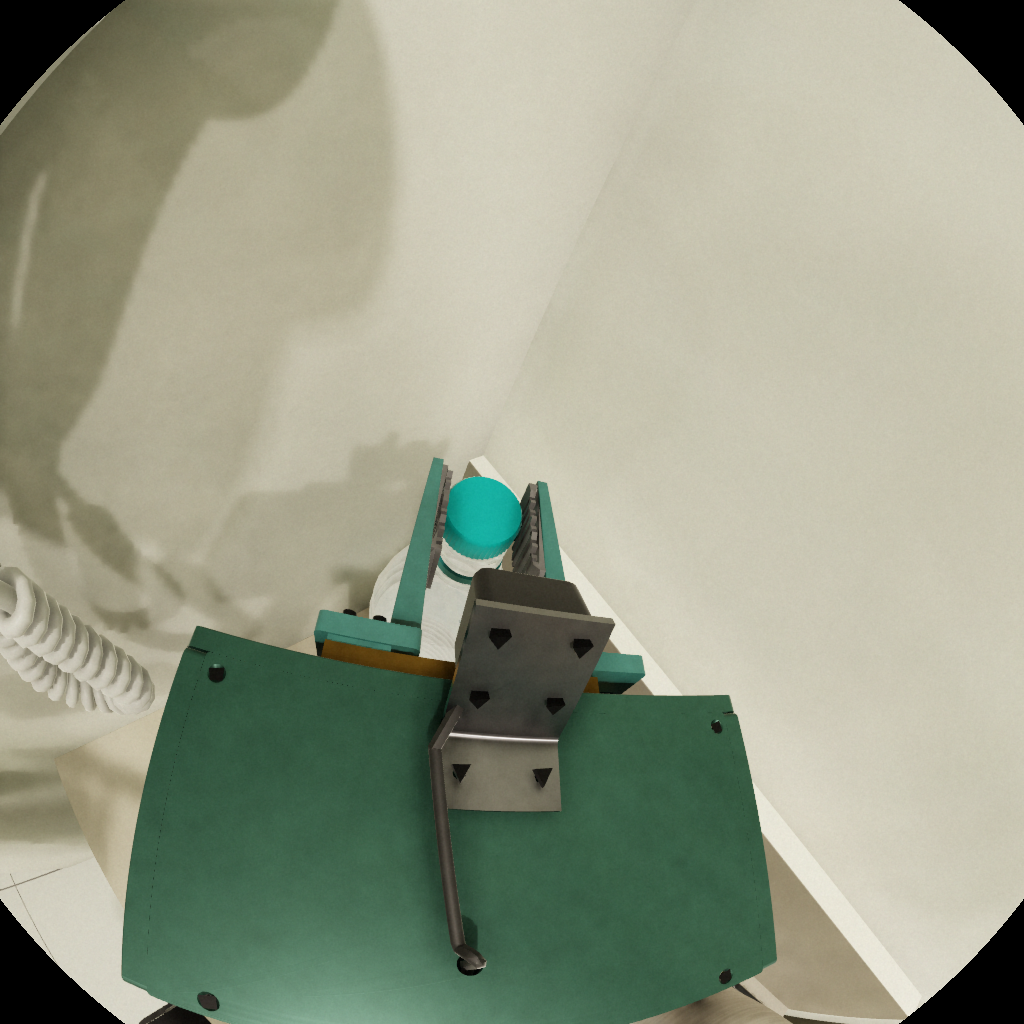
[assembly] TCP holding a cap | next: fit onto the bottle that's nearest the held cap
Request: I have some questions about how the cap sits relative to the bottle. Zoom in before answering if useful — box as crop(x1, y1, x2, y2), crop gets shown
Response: crop(390, 470, 530, 610)
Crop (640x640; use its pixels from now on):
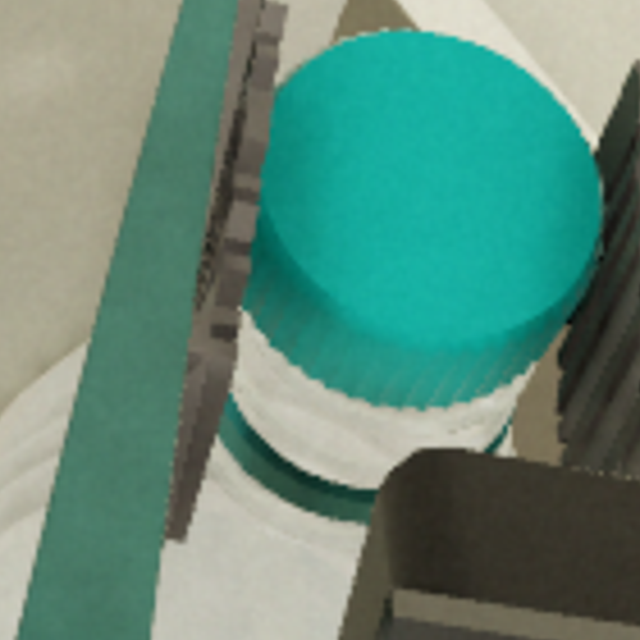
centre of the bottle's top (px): (395, 294)
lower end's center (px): (400, 243)
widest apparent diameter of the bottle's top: 314 px
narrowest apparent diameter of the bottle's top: 250 px
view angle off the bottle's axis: 37.3°
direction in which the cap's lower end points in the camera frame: [-0.29, 0.48, 0.83]
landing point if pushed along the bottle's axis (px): (390, 266)

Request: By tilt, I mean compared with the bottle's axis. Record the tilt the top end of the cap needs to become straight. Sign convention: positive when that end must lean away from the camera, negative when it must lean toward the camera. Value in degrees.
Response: 8.0°

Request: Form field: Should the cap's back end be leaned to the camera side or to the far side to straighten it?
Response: The back end should be leaned 8.0° to the far side.

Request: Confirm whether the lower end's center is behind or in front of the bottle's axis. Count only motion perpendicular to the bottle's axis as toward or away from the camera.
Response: behind
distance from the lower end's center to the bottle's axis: 0.0030 m
